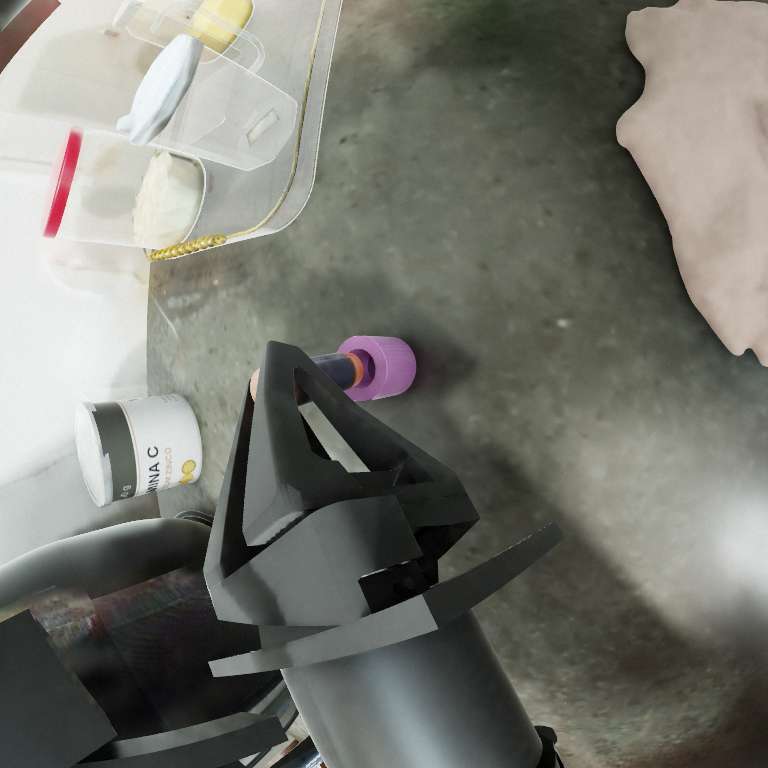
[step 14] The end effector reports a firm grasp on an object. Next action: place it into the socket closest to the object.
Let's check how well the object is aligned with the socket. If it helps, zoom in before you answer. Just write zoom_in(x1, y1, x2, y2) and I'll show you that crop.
zoom_in(250, 300, 380, 430)
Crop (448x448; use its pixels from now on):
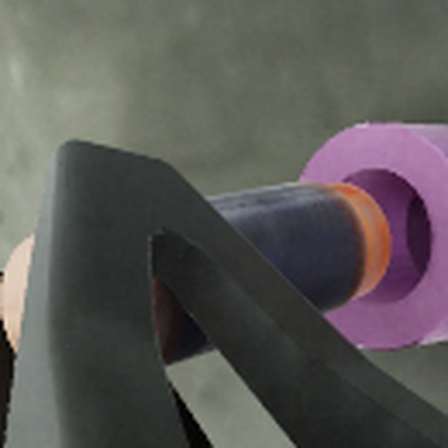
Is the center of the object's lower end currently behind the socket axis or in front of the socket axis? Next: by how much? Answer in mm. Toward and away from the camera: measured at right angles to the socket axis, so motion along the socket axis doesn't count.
Behind, 0.2 mm
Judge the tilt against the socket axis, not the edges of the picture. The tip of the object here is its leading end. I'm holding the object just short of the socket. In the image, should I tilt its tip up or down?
Down
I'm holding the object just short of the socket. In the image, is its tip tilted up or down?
Up
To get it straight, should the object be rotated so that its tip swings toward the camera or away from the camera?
Toward the camera
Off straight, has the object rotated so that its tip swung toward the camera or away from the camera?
Away from the camera
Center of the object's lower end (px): (341, 240)
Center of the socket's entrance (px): (374, 237)
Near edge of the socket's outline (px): (432, 232)
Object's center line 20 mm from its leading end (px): (258, 260)
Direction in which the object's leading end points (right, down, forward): [0.44, -0.16, 0.88]
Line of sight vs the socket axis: 36 degrees
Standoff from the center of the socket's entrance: 7.7 mm
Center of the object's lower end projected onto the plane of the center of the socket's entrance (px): (373, 237)
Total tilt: 7 degrees
